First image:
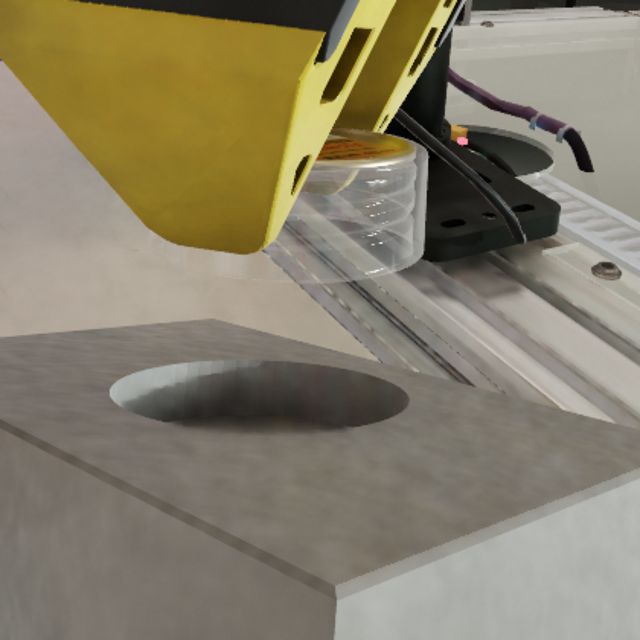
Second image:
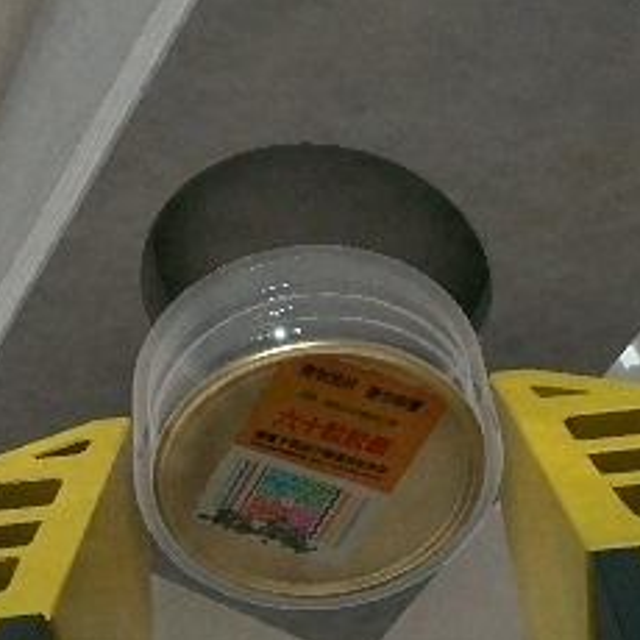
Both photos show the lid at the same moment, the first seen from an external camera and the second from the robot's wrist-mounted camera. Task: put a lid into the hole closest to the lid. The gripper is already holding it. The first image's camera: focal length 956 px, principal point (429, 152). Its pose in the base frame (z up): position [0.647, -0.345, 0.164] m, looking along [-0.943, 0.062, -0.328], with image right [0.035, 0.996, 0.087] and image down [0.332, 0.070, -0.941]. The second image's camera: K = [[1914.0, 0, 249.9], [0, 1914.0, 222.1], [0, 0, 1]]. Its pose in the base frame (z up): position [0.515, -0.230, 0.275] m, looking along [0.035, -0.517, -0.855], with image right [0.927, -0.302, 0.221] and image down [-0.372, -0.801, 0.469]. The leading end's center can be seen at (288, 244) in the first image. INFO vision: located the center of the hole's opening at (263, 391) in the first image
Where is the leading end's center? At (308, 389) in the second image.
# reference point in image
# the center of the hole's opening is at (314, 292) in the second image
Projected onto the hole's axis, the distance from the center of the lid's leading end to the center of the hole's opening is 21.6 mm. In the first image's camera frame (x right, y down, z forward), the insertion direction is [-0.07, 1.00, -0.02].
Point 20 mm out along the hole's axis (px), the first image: (273, 253)
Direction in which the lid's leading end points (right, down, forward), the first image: [-0.06, 0.99, 0.16]
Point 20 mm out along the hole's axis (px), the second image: (299, 398)
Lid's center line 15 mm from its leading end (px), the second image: (320, 478)
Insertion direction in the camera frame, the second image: [0.11, -0.57, 0.82]
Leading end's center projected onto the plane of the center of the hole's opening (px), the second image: (324, 274)
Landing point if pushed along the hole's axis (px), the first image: (278, 395)
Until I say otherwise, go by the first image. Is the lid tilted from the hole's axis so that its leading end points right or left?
Right
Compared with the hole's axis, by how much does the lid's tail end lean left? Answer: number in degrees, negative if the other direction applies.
2
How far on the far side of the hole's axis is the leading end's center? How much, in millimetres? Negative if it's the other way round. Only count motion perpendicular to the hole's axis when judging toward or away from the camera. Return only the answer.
-2.1
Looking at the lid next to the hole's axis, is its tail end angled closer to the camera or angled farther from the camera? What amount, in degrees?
Closer, 10°
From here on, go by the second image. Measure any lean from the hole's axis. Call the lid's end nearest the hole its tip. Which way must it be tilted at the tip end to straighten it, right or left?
right
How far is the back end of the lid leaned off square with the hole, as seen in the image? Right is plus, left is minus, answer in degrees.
9°
